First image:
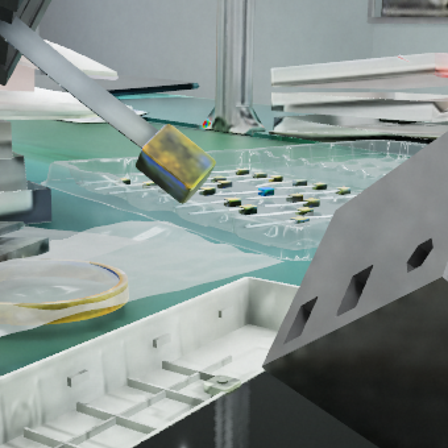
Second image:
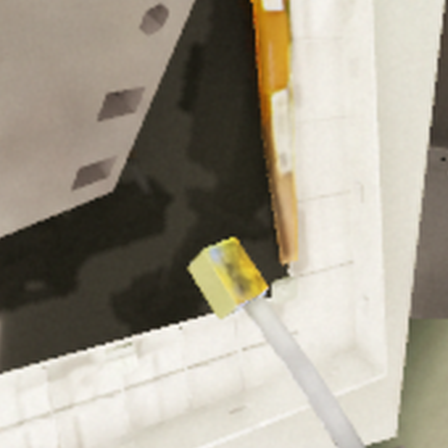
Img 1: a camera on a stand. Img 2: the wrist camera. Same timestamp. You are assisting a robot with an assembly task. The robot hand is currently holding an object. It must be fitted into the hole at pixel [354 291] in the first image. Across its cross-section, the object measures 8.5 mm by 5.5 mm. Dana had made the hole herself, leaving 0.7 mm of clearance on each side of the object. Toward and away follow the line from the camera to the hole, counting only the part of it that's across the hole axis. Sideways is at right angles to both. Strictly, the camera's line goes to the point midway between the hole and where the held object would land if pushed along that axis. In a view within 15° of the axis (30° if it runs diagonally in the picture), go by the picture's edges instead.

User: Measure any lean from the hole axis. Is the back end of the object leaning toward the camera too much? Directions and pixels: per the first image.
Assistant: No
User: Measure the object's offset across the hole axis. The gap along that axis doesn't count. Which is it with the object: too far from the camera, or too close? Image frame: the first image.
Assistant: Too far from the camera, 9 mm.
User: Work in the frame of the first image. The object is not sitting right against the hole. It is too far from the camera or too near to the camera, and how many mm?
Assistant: Too far from the camera, by 9 mm.
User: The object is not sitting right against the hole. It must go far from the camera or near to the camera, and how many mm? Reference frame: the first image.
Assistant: Near to the camera, by 9 mm.
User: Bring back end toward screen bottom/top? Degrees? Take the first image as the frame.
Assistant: Toward screen bottom, 3°
